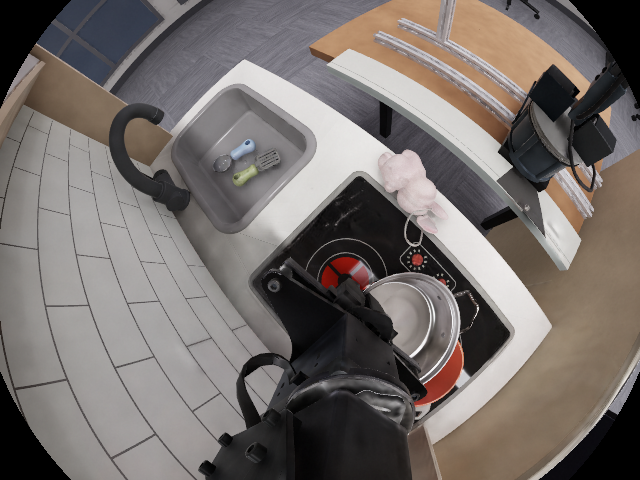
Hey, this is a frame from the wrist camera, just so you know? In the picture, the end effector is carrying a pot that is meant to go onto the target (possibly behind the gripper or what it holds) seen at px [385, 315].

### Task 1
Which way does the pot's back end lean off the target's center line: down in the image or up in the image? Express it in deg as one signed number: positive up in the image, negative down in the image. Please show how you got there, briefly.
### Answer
Leading end at x=389, y=326
30 mm back along its center line: x=402, y=341
If it were straight, that would be at x=392, y=336
The difference has a component of 6.3 px down in the image
At about 1.34 px/mm, that's 6.3 / 1.34 = 4.7 mm
Its back end leans asin(4.7 / 30) = 9° that way, so its leading end points up in the image
=> -9

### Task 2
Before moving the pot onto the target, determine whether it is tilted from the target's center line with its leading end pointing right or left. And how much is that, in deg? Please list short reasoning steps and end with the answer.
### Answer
Leading end at x=389, y=326
30 mm back along its center line: x=402, y=341
If it were straight, that would be at x=392, y=336
The difference has a component of 10.6 px right
At about 1.4 px/mm, that's 10.6 / 1.4 = 7.6 mm
Its back end leans asin(7.6 / 30) = 15° that way, so its leading end points left
=> Left, 15 degrees

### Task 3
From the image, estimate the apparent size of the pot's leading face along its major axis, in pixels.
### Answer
97 px

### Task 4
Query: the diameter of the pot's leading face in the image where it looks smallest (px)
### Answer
82 px

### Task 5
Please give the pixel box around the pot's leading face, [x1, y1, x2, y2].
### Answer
[341, 279, 432, 368]

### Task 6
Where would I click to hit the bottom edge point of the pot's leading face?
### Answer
x=385, y=367

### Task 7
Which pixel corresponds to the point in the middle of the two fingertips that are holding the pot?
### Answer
x=355, y=297

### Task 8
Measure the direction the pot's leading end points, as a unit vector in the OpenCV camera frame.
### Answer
[-0.04, -0.02, 1.00]

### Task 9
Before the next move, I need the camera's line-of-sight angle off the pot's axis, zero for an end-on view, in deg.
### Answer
29 degrees

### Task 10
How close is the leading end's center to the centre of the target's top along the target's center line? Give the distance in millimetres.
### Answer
Can't tell exactly when looking along the axis: about 39 to 66 mm. A look from the side would settle it.

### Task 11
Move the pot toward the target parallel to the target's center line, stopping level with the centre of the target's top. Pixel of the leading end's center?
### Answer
x=385, y=315

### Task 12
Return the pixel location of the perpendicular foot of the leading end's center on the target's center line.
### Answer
x=389, y=327
